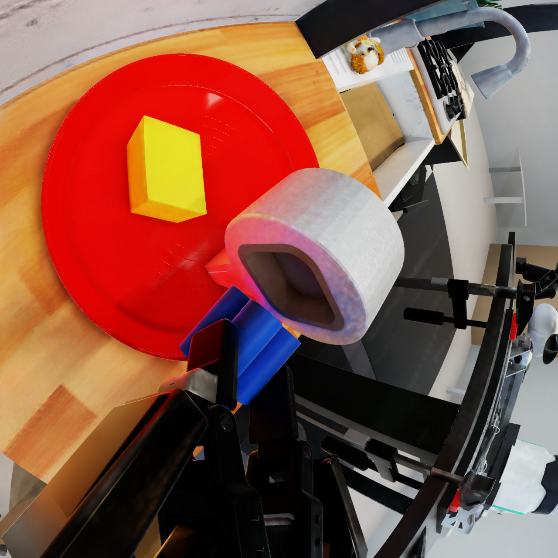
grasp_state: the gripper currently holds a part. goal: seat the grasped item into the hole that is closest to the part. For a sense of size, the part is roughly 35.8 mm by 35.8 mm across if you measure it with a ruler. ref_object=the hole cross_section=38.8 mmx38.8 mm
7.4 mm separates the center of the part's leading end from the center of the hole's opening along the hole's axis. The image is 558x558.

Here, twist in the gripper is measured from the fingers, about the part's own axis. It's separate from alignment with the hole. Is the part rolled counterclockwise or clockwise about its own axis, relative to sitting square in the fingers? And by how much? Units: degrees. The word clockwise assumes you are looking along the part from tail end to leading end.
clockwise, 7 degrees
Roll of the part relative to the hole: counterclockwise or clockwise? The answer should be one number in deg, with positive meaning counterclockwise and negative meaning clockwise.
-7
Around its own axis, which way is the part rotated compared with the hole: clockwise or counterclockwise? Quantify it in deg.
clockwise, 7 degrees
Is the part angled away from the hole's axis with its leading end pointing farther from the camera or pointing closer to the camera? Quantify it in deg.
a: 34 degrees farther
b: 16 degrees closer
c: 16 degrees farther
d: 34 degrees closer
b
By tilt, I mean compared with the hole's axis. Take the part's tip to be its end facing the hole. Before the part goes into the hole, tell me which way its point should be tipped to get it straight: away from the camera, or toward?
Away
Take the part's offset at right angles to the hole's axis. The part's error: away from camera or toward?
Away from the camera.
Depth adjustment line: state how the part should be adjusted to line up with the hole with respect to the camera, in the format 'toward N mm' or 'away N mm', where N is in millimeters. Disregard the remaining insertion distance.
toward 21.0 mm
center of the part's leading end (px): (266, 314)
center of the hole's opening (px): (288, 288)
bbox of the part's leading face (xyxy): [226, 279, 306, 348]
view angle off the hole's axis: 63 degrees
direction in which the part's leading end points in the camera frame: [0.64, -0.74, 0.20]
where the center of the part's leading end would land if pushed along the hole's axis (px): (275, 303)
